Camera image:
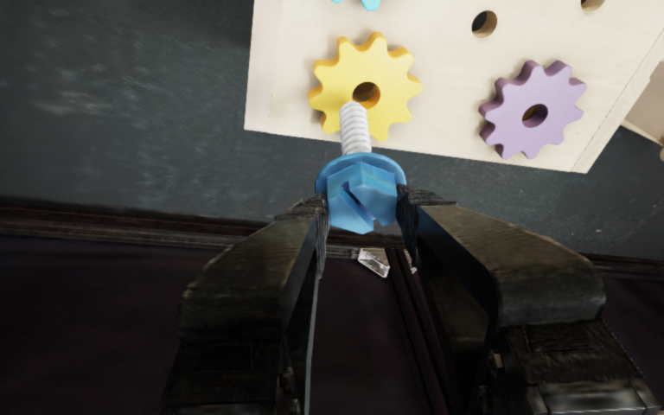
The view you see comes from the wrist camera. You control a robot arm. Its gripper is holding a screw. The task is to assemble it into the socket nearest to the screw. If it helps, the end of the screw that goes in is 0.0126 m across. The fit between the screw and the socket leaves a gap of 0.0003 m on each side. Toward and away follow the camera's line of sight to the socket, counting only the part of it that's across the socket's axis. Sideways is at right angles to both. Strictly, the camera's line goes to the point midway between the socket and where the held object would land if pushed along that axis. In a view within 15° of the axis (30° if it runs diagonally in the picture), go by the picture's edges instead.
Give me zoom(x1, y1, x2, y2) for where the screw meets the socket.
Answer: zoom(280, 30, 430, 180)
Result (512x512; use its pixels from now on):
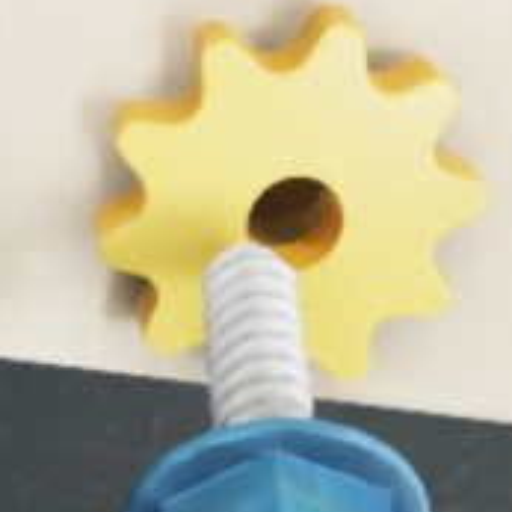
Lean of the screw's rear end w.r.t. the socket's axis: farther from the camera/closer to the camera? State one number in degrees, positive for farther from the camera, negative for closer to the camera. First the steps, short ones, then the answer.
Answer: Leading end at (243, 277)
30 mm back along its center line: (258, 431)
If it were straight, that would be at (283, 387)
The difference has a component of 33.4 px farther from the camera
At about 7.37 px/mm, that's 33.4 / 7.37 = 4.5 mm
Its rear end leans asin(4.5 / 30) = 9° that way, so its leading end points closer to the camera
=> 9
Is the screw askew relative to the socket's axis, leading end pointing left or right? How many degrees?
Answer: 9° right
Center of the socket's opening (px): (295, 224)
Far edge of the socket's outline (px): (311, 266)
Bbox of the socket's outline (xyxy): [246, 177, 343, 270]
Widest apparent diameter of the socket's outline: 100 px
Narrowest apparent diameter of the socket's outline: 90 px
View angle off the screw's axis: 36°
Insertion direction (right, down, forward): [-0.12, -0.61, 0.78]
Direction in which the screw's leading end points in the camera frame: [-0.03, -0.76, 0.65]
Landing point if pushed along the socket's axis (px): (232, 247)
